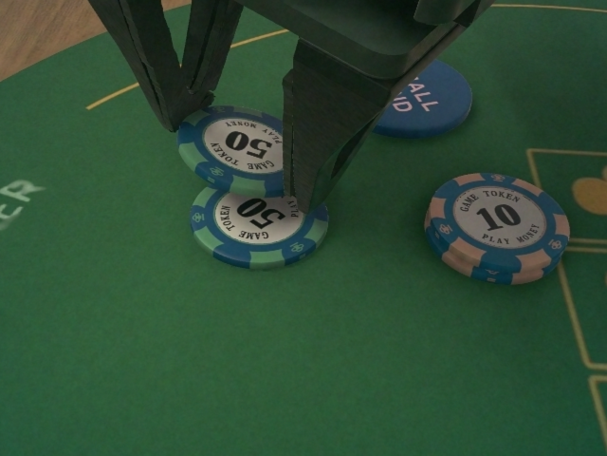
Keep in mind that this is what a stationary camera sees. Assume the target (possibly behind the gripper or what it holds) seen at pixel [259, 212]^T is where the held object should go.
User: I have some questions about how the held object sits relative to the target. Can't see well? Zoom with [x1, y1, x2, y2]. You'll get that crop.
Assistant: [110, 0, 410, 300]
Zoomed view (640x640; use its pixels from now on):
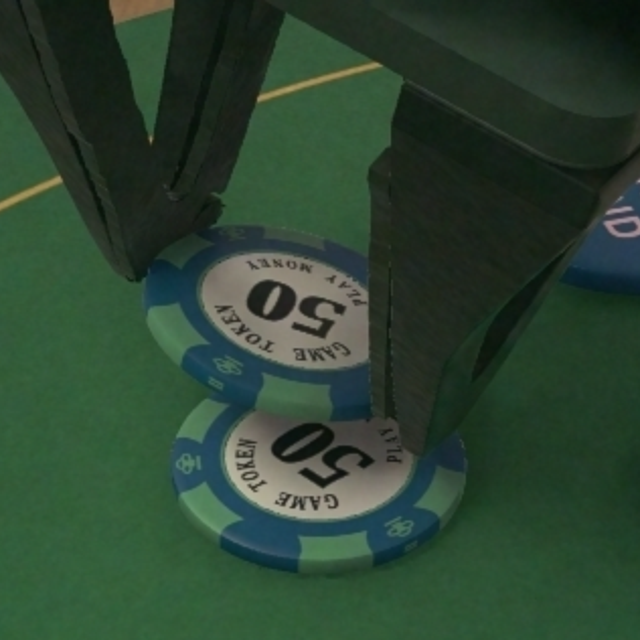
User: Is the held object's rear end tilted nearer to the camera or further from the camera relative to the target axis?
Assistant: further
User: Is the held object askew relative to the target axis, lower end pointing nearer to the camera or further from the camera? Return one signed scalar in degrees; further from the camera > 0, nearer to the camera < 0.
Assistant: -2
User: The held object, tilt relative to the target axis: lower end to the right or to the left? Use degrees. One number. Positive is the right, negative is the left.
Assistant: -14
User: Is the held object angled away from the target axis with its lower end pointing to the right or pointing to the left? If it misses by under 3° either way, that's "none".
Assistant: left
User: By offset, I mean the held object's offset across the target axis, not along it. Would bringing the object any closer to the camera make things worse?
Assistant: No
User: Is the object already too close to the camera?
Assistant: No
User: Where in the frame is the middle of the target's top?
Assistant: (318, 453)
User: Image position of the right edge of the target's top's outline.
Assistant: (467, 452)
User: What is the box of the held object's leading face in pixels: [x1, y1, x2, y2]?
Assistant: [141, 240, 431, 424]
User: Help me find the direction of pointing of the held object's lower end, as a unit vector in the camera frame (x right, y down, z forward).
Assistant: [-0.27, 0.74, 0.62]
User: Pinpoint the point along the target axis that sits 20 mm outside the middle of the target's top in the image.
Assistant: (318, 336)
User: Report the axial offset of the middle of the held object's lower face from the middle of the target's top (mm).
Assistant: 12.8 mm
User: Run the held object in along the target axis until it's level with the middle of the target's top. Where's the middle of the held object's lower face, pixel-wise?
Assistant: (290, 400)
